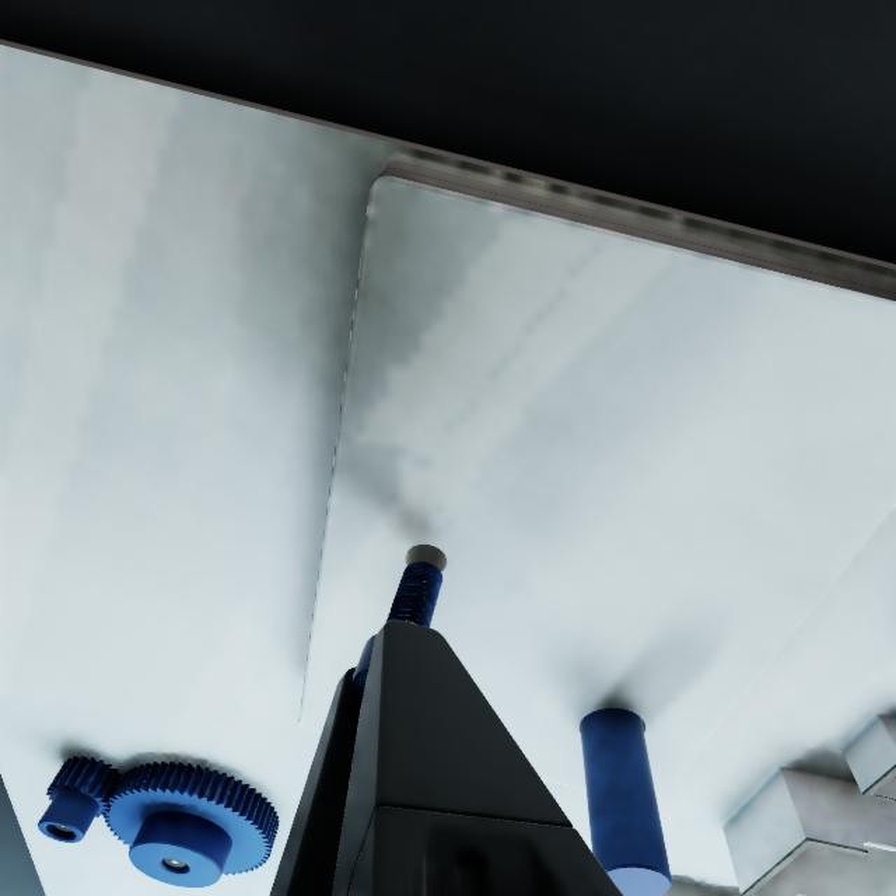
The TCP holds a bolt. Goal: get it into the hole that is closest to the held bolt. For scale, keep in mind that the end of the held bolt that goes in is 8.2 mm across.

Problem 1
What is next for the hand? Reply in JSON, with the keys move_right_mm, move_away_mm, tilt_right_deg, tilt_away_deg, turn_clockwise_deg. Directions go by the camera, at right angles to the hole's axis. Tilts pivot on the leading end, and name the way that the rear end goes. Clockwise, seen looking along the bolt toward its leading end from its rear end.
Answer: {"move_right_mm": 0.0, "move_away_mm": 2.4, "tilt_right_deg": 6, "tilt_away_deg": 0, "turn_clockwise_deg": 0}
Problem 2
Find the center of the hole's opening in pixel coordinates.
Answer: (425, 560)
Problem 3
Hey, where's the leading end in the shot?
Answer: (423, 575)
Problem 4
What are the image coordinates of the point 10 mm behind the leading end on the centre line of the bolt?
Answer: (412, 611)
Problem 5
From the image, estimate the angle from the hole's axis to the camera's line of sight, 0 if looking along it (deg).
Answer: 44 deg
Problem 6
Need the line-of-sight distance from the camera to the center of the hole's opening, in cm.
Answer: 13.5 cm
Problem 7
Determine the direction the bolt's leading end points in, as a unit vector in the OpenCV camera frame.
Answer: [0.19, -0.52, 0.83]
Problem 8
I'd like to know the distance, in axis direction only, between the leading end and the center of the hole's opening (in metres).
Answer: 0.007 m
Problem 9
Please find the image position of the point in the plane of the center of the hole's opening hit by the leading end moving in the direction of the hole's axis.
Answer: (427, 552)
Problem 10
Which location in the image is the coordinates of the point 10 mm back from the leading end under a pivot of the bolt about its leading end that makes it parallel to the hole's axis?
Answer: (417, 612)
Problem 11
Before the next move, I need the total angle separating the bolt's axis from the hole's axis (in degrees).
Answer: 6 deg
